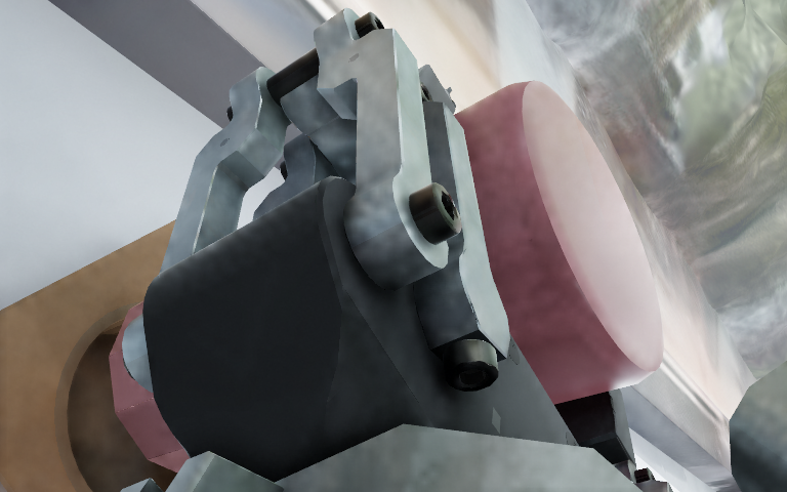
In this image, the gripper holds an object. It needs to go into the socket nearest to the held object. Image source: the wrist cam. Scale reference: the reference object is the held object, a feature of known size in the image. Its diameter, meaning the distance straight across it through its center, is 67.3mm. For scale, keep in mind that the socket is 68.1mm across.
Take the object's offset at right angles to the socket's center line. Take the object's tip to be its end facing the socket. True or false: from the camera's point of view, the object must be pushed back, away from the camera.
False
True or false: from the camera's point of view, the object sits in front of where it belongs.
False
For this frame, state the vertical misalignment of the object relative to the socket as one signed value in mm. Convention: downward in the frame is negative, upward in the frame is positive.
+7.9 mm
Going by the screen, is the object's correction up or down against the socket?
The correction is down on the screen.
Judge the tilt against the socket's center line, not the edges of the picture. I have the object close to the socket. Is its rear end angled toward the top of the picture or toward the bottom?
Top
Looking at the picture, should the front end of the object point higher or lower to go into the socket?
higher
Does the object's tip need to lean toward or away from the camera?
It needs to lean toward the camera.
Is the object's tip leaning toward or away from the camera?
It's leaning away from the camera.
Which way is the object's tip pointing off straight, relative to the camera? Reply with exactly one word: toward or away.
away
